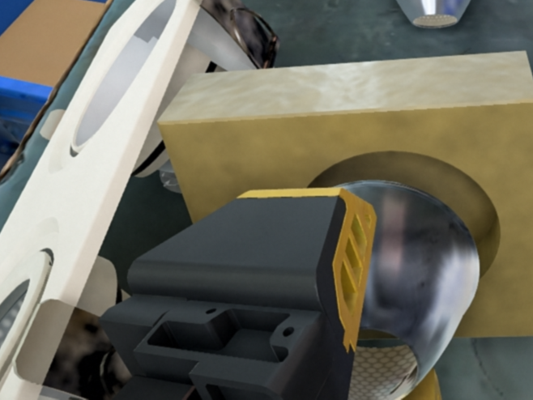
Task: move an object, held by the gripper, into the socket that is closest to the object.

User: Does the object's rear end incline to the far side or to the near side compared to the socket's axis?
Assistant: near side

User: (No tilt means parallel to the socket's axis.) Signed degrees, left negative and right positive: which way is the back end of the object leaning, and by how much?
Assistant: +2°

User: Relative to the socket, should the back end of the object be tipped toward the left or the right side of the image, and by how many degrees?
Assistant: Toward the left side, 2 degrees

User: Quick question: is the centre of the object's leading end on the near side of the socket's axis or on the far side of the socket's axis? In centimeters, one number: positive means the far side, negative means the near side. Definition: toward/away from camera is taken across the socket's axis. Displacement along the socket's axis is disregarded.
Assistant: 0.96

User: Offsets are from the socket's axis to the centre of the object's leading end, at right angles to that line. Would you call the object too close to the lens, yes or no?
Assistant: No
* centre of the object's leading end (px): [375, 270]
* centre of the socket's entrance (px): [396, 235]
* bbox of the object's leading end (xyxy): [272, 179, 479, 351]
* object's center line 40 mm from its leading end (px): [369, 354]
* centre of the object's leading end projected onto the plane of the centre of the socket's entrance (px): [377, 252]
